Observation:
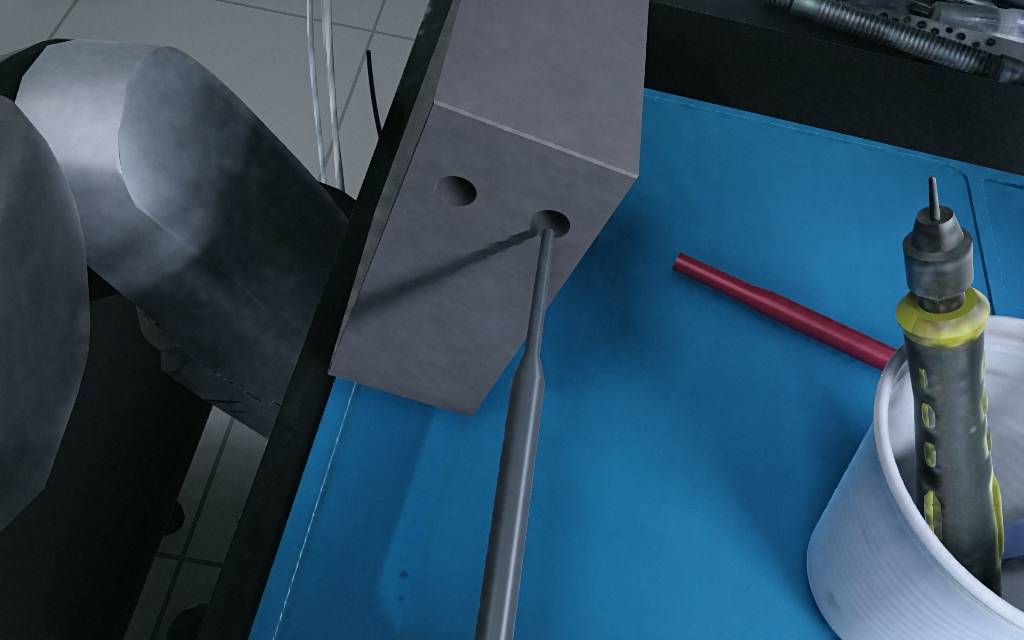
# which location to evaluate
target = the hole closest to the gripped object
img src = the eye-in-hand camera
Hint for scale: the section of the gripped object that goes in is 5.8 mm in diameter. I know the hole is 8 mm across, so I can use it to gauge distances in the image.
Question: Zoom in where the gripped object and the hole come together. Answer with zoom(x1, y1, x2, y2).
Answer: zoom(470, 160, 670, 360)
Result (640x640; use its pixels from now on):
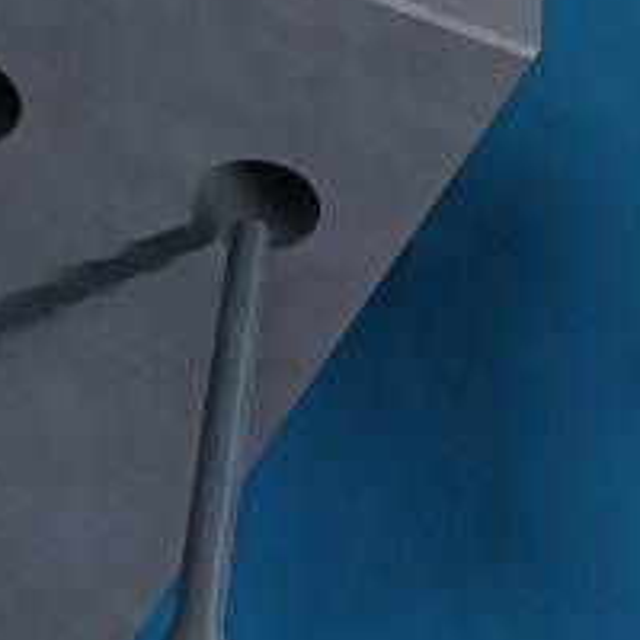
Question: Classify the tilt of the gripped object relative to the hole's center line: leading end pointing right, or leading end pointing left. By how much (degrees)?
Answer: 0°
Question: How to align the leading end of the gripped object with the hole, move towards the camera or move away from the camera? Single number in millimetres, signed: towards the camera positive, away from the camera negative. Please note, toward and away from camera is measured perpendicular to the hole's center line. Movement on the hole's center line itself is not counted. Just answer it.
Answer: 0.2
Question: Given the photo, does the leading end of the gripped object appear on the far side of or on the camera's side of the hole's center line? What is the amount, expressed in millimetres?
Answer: far side, 0.2 mm
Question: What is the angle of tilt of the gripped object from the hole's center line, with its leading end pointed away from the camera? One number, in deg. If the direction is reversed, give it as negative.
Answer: -4
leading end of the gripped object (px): [250, 231]
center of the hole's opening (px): [255, 206]
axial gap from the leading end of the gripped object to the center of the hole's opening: 1.9 mm
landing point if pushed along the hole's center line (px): [253, 208]
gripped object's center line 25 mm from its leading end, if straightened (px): [205, 563]
